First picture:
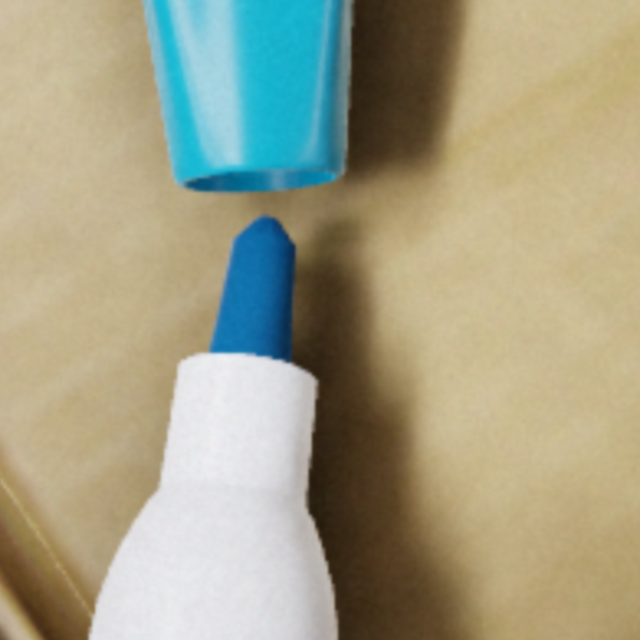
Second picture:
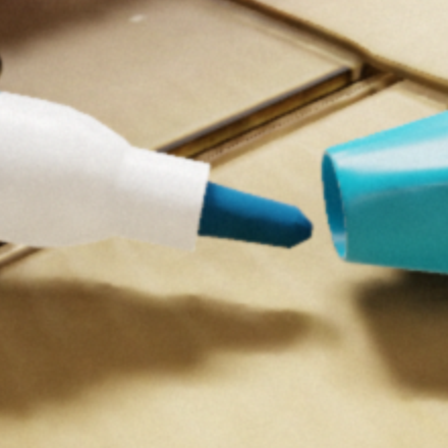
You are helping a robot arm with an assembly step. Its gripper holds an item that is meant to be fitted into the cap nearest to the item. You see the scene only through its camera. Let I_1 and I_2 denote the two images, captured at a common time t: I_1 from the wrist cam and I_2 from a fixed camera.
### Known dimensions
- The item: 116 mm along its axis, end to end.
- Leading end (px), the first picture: (267, 219)
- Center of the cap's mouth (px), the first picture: (260, 180)
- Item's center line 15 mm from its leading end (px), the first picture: (243, 415)
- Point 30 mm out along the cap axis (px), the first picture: (286, 597)
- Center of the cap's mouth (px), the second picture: (333, 204)
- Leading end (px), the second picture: (311, 231)
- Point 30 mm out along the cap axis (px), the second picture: (61, 232)
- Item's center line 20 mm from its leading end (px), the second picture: (133, 193)
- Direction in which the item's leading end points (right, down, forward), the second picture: [0.96, 0.18, -0.21]
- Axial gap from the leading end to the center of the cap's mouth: 2.5 mm
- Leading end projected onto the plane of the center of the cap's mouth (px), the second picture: (335, 228)
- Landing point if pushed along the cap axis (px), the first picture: (265, 185)

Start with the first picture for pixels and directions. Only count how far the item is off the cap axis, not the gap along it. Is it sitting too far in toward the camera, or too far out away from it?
Too far out away from it

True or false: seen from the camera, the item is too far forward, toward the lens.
False

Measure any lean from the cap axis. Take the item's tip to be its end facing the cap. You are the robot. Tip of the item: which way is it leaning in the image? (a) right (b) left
a

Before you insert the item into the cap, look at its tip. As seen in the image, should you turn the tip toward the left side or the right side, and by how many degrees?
The left side, 10.3 degrees

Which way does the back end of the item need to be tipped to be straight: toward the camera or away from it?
The back end needs to be tipped away from the camera.

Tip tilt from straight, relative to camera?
14.8° away from the camera.
